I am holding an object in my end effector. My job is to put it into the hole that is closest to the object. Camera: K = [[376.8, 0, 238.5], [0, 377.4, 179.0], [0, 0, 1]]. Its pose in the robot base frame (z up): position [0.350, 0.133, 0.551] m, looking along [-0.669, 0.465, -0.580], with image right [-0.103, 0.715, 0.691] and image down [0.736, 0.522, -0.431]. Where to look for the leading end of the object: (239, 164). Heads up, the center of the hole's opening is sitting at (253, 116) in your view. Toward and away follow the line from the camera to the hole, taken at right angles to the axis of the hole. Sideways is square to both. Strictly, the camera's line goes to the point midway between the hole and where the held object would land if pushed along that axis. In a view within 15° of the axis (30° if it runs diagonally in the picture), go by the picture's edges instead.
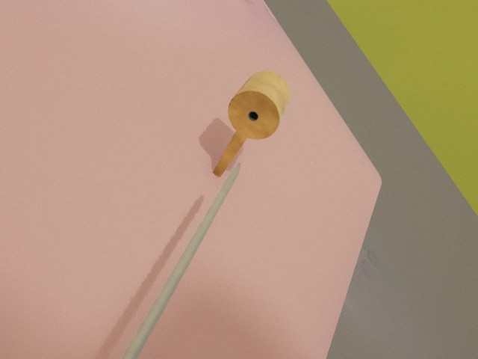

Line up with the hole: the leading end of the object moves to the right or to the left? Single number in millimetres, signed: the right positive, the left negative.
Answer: -6.6
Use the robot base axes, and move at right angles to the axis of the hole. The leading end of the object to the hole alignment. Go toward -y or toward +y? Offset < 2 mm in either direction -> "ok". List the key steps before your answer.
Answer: Move to the right ≈ -6.6 mm, along [0.27, 0.90, 0.35]
Move away from the viewer ≈ -8.3 mm, along [0.10, 0.33, -0.94]
y: -6.6 × 0.9 + -8.3 × 0.33 = -8.7 mm
Answer: -y
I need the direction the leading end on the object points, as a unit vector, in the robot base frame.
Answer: [-0.96, 0.29, -0.02]
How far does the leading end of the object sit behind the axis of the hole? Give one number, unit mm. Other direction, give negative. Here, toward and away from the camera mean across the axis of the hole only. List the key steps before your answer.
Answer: Leading end at (239, 164), hole at (253, 116)
Gap along the axis ≈ 32.0 mm
Pushed straight in, it lands at (256, 133)
Its miss has a component of 13.2 px away from the viewer
Scale that way ≈ 1.59 px/mm
Offset = 13.2 / 1.59 = 8.3 mm
Answer: 8.3
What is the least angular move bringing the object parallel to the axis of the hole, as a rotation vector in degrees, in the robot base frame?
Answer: [0, 1, 0]
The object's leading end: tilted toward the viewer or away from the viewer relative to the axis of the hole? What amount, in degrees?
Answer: away, 1 degree
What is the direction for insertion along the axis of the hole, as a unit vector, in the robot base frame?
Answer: [-0.96, 0.28, 0.00]
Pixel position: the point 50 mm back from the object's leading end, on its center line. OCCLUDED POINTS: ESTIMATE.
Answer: (201, 231)
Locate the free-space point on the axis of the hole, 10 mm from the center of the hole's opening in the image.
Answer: (248, 124)
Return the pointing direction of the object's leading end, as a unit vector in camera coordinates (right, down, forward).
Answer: [0.29, -0.55, 0.78]
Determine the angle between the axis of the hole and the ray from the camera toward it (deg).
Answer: 30 degrees
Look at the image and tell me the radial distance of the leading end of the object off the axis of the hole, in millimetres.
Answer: 10.6 mm
